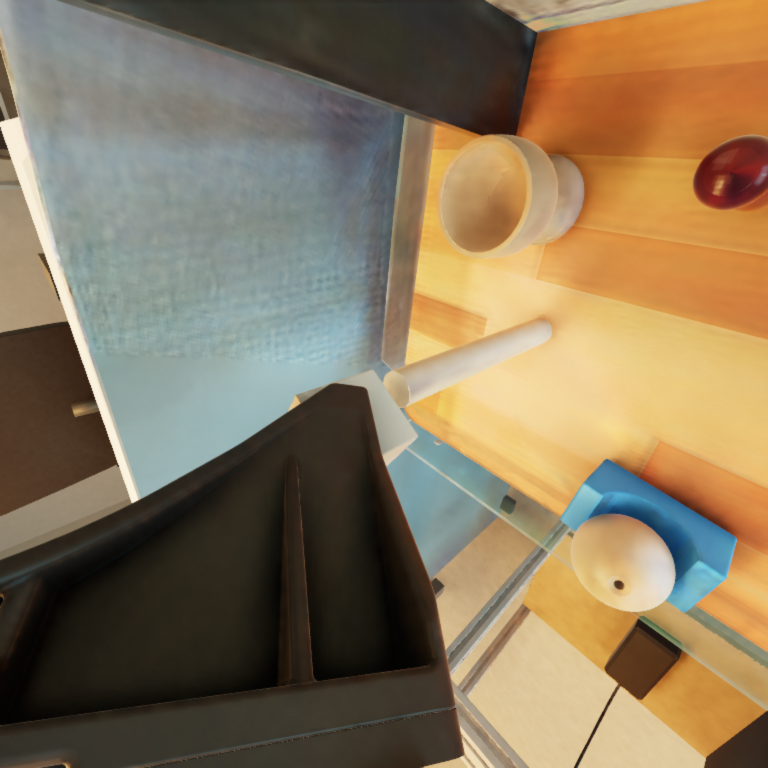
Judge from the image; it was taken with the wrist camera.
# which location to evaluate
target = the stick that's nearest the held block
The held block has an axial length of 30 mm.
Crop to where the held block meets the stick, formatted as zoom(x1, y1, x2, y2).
zoom(320, 350, 490, 520)
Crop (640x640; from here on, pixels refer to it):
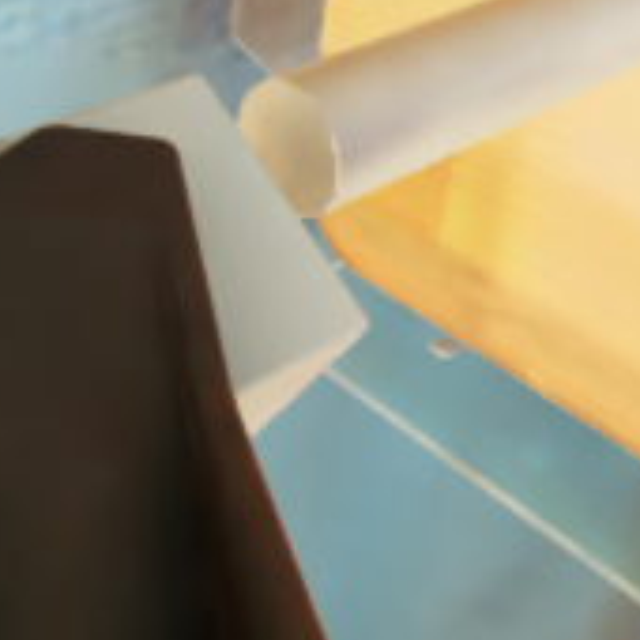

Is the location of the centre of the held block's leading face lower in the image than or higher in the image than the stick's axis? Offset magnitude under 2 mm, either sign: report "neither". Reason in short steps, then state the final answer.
Leading end at x=220, y=269, stick at x=285, y=149
Gap along the axis ≈ 14.9 mm
Pushed straight on, it lands at x=329, y=218
Its miss has a component of 80.0 px down in the image
Scale that way ≈ 9.83 px/mm
Offset = 80.0 / 9.83 = 8.1 mm
Final answer: lower

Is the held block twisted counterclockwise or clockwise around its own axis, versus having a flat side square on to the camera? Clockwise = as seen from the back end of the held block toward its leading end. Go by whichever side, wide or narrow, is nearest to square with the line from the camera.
counterclockwise

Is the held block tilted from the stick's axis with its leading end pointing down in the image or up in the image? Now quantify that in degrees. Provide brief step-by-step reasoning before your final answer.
Leading end at x=220, y=269
10 mm back along its center line: x=137, y=306
If it were straight, that would be at x=138, y=307
The difference has a component of 1.3 px up in the image
At about 11.11 px/mm, that's 1.3 / 11.11 = 0.1 mm
Its back end leans asin(0.1 / 10) = 1° that way, so its leading end points down in the image
Final answer: down, 1°

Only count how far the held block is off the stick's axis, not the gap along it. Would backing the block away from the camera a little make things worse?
No
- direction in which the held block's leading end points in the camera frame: [0.74, -0.28, 0.62]
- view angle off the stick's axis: 50°
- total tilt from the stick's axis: 1°
